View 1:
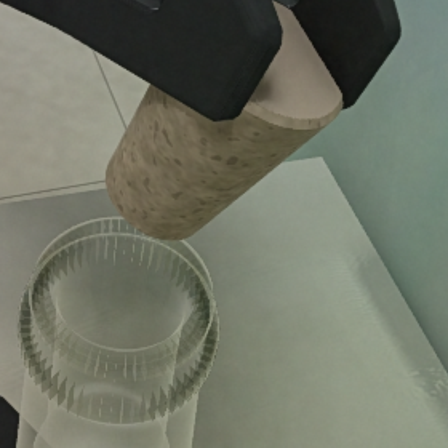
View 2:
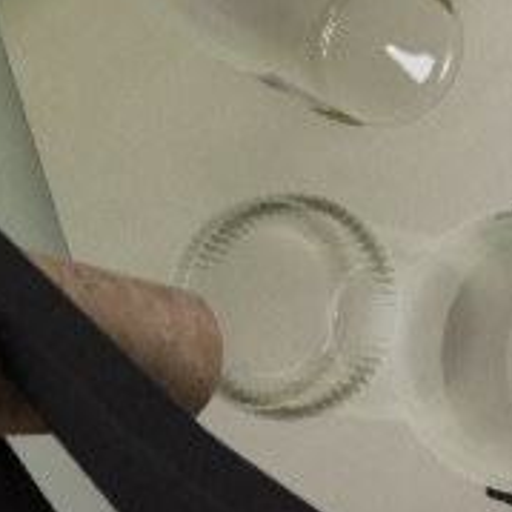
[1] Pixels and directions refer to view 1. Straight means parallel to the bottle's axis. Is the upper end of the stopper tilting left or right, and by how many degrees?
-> Right, 20.9 degrees

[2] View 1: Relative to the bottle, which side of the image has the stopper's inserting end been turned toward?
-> Left

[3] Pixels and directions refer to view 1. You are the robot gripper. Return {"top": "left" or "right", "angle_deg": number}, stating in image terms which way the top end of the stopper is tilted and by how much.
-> {"top": "right", "angle_deg": 20.9}

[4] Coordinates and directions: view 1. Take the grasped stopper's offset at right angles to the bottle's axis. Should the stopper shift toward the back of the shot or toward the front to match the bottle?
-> Toward the front

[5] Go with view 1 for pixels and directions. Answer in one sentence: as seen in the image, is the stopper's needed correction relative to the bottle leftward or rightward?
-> Its needed correction is leftward.

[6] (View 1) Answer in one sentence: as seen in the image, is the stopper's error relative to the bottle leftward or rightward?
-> Its error is rightward.

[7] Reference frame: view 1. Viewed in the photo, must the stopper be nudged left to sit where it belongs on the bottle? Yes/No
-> Yes

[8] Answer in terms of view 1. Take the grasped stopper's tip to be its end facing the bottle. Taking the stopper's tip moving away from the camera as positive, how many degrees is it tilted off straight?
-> 3.3°

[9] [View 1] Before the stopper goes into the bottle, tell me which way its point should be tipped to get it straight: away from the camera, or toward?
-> Toward

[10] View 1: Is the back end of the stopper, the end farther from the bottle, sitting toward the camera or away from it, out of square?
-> Toward the camera
